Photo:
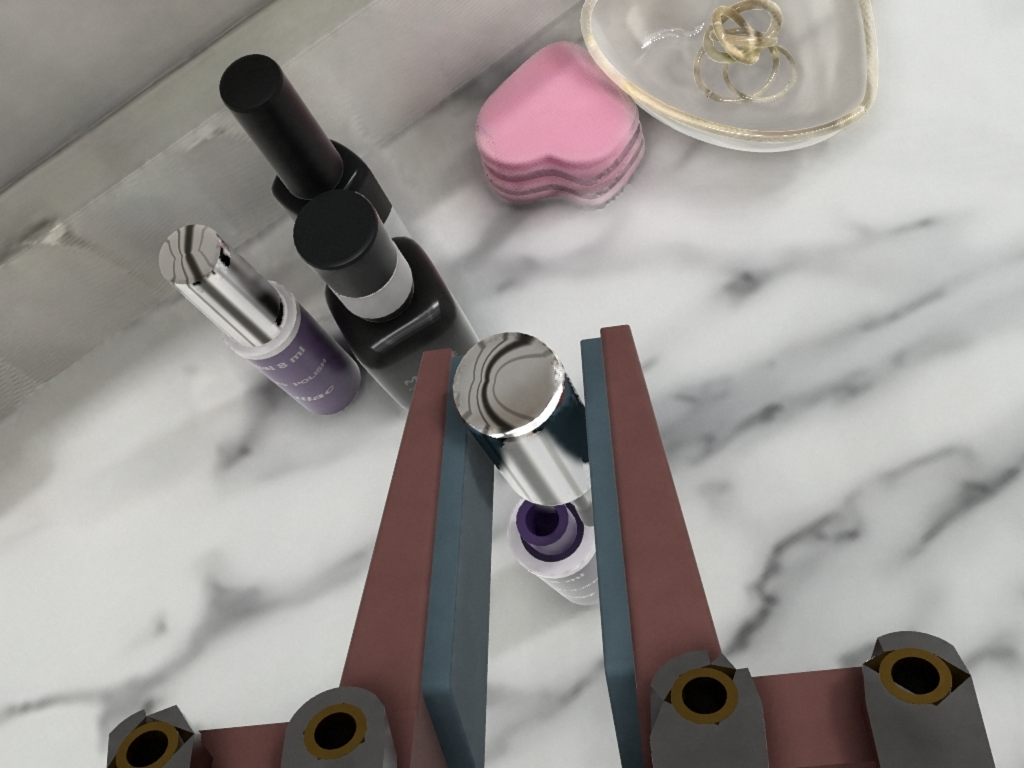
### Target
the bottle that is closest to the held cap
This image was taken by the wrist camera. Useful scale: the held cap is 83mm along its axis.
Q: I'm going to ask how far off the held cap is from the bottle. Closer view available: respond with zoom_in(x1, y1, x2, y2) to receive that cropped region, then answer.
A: zoom_in(490, 400, 690, 600)
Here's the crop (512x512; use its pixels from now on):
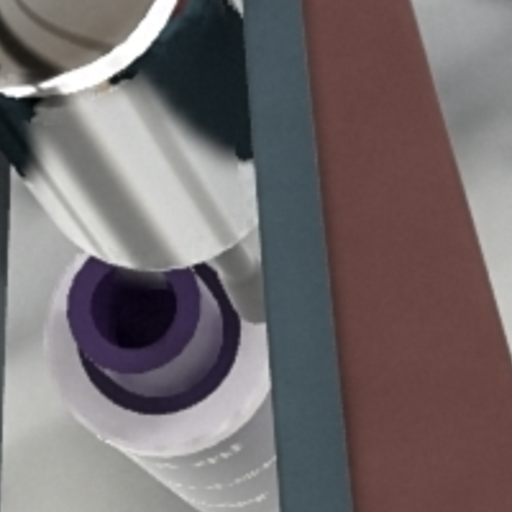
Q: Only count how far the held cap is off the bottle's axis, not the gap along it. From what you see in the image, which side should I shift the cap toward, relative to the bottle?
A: The left
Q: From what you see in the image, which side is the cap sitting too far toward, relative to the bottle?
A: The right
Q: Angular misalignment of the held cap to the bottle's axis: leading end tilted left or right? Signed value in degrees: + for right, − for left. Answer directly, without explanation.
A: 1
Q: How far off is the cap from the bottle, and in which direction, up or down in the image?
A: 1.1 mm down
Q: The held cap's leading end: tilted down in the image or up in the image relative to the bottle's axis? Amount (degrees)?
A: 0°
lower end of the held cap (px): [258, 299]
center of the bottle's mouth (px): [134, 306]
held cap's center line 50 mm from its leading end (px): [153, 132]
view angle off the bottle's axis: 15°
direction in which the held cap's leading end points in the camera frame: [0.20, 0.32, 0.93]
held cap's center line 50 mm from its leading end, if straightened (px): [163, 133]
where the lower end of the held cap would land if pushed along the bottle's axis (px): [267, 314]
